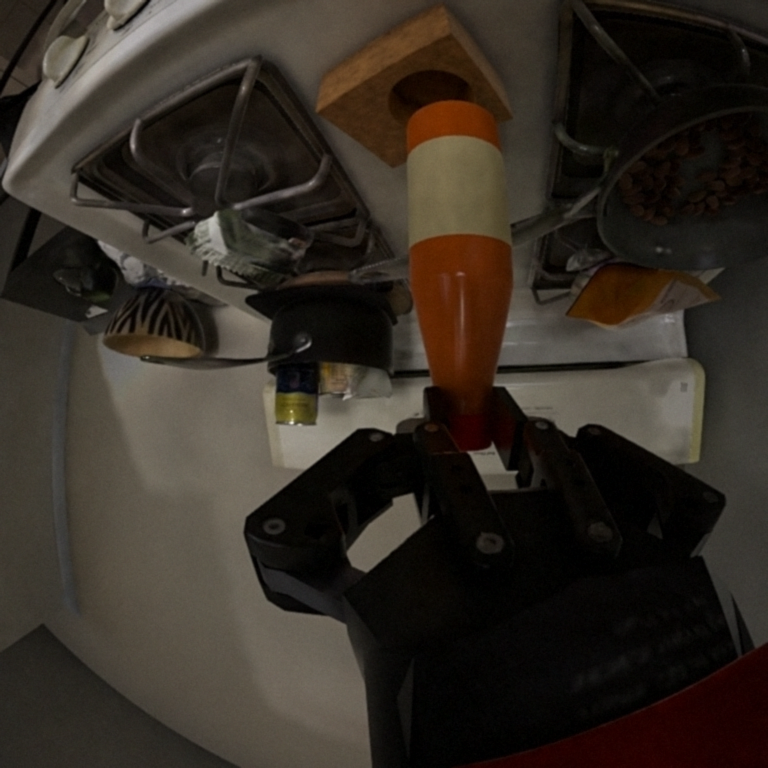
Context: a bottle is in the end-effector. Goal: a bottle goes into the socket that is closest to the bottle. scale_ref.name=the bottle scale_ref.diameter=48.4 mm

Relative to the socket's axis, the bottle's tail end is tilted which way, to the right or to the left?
left
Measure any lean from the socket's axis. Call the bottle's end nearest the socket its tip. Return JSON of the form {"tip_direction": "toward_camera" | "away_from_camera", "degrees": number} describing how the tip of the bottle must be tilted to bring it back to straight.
{"tip_direction": "away_from_camera", "degrees": 10}
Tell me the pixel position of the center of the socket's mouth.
(432, 103)
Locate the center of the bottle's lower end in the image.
(451, 125)
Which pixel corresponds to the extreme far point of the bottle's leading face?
(454, 147)
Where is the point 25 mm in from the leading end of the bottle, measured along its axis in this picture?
(455, 162)
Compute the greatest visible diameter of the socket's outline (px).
89
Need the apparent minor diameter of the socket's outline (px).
63
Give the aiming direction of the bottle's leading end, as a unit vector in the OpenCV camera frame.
[0.00, -1.00, -0.03]
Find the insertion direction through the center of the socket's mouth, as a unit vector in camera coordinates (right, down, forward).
[0.00, -0.99, 0.14]
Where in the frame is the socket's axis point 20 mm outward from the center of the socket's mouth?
(434, 125)
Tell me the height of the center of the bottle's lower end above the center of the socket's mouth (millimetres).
21.2
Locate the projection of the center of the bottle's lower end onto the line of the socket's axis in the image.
(434, 126)
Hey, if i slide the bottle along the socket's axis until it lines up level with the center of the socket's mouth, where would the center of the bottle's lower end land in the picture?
(448, 101)
